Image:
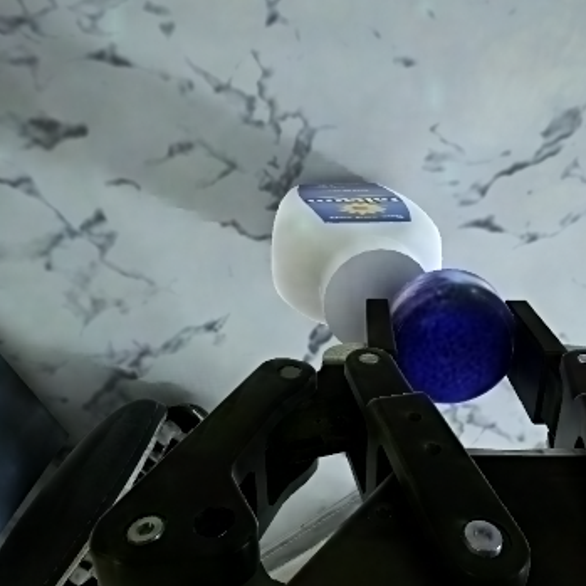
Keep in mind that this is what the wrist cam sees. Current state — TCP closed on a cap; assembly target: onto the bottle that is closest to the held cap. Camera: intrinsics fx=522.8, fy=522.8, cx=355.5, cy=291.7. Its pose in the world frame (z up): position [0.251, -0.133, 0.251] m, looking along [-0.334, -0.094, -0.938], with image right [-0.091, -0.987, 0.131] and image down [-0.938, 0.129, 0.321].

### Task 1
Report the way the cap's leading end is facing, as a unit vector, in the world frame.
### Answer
[0.03, -0.12, -0.99]
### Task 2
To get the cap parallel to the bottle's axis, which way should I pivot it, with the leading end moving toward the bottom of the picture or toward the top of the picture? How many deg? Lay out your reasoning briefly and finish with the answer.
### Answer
Leading end at (443, 326)
10 mm back along its center line: (449, 340)
If it were straight, that would be at (453, 339)
The difference has a component of 1.2 px toward the bottom of the picture
At about 3.02 px/mm, that's 1.2 / 3.02 = 0.4 mm
Its rear end leans asin(0.4 / 10) = 2° that way, so its leading end points toward the top of the picture
Answer: down, 2°
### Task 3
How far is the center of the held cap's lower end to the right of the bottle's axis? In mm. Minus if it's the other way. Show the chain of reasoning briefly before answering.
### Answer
Leading end at (443, 326), bottle at (378, 302)
Gap along the axis ≈ 7.9 mm
Pushed straight on, it lands at (437, 317)
Its miss has a component of 59.0 px right
Scale that way ≈ 2.96 px/mm
Offset = 59.0 / 2.96 = 19.9 mm
Answer: 19.9
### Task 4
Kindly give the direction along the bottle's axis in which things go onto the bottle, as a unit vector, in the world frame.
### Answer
[0.00, 0.00, -1.00]
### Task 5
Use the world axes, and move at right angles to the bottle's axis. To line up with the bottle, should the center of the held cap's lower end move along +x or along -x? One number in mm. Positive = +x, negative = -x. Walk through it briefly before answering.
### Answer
Move right ≈ -20.0 mm, along [-0.09, -1.00, 0.00]
Move toward the bottom of the picture ≈ -6.3 mm, along [-1.00, 0.09, 0.00]
x: -20.0 × -0.09 + -6.3 × -1.0 = 8.1 mm
Answer: 8.1
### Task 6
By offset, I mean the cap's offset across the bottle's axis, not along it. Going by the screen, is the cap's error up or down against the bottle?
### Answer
The error is down on the screen.
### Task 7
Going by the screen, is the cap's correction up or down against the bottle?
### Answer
The correction is up on the screen.
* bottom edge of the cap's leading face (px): (440, 381)
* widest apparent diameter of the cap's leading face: 126 px
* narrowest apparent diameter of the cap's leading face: 110 px
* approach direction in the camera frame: [-0.13, -0.32, 0.94]
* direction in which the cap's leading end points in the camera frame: [-0.02, -0.36, 0.93]
